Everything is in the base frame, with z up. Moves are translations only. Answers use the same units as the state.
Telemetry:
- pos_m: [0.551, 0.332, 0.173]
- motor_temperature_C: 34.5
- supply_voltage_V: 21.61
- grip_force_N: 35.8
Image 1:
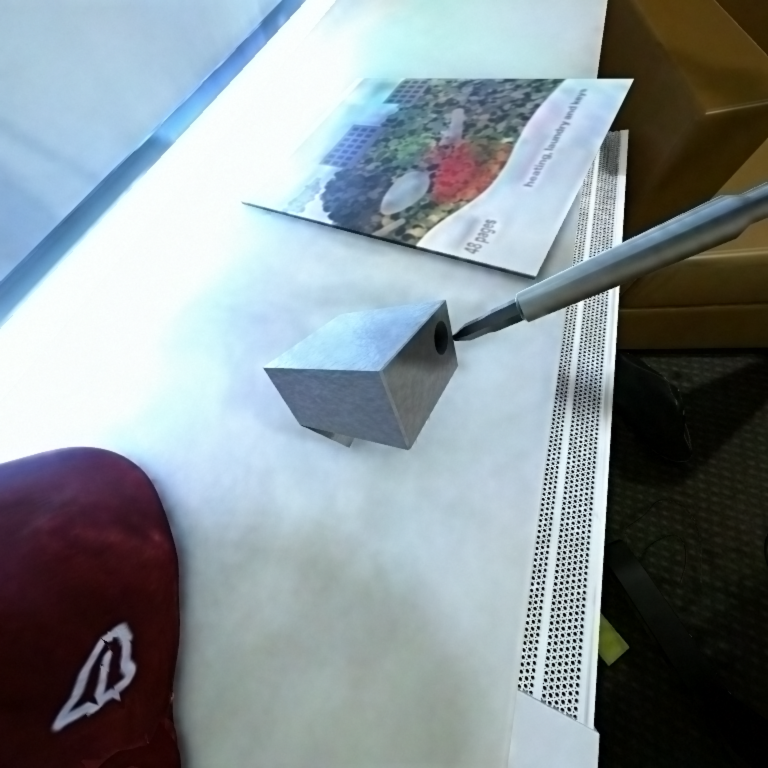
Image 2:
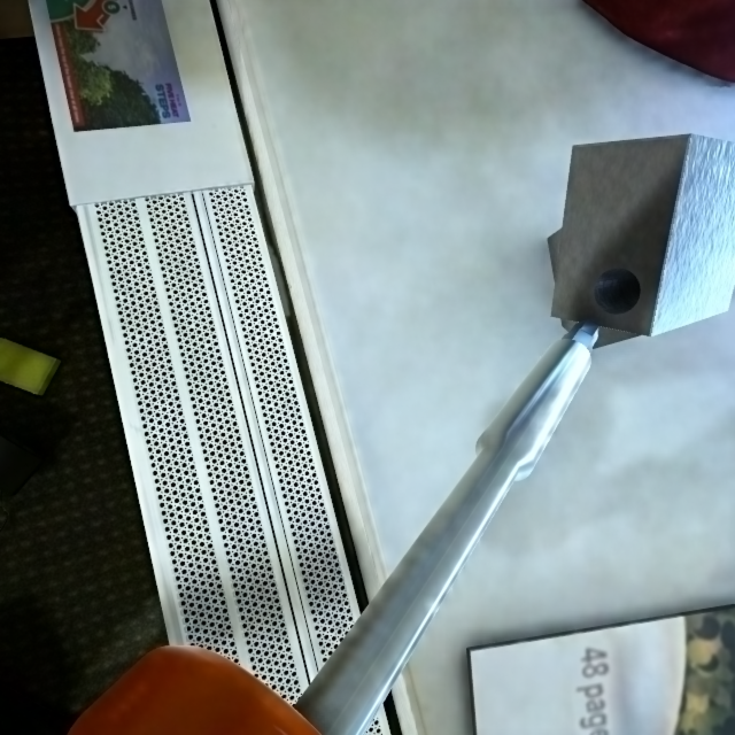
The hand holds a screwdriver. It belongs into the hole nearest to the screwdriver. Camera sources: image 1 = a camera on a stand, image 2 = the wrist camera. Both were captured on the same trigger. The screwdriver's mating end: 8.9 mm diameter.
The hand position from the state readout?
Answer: [0.551, 0.332, 0.173]
